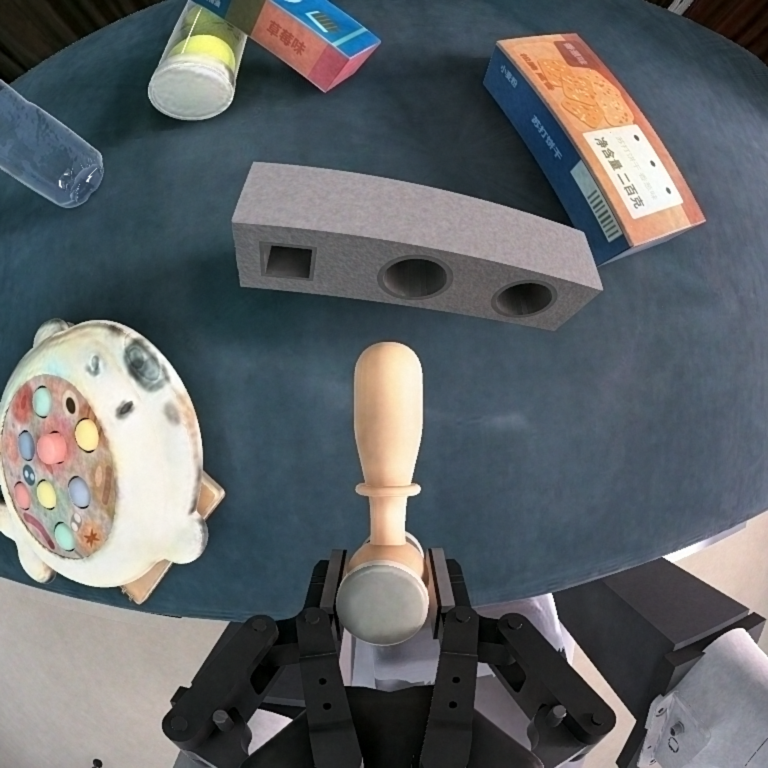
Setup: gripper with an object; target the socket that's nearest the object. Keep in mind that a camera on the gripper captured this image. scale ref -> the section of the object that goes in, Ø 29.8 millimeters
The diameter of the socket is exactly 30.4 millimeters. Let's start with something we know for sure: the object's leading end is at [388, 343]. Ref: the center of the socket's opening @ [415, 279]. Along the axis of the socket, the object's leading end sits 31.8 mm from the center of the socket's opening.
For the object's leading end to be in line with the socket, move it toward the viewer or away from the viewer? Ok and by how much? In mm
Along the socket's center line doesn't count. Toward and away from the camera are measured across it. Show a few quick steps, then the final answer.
Leading end at [388, 343], socket at [415, 279]
Gap along the axis ≈ 31.8 mm
Pushed straight in, it lands at [388, 286]
Its miss has a component of 7.3 px away from the viewer
Scale that way ≈ 1.22 px/mm
Offset = 7.3 / 1.22 = 6.0 mm
=> toward, 6.0 mm
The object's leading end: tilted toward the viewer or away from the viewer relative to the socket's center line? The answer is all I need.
toward
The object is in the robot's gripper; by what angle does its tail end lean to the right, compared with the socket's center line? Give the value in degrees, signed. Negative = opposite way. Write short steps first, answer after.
Leading end at [388, 343]
50 mm back along its center line: [388, 456]
If it were straight, that would be at [387, 454]
The difference has a component of 0.0 px to the right
At about 2.39 px/mm, that's 0.0 / 2.39 = 0.0 mm
Its tail end leans asin(0.0 / 50) = 0° that way
=> 0
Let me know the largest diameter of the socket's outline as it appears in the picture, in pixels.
64 px
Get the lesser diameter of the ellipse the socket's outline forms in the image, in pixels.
38 px
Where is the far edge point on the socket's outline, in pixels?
[414, 297]
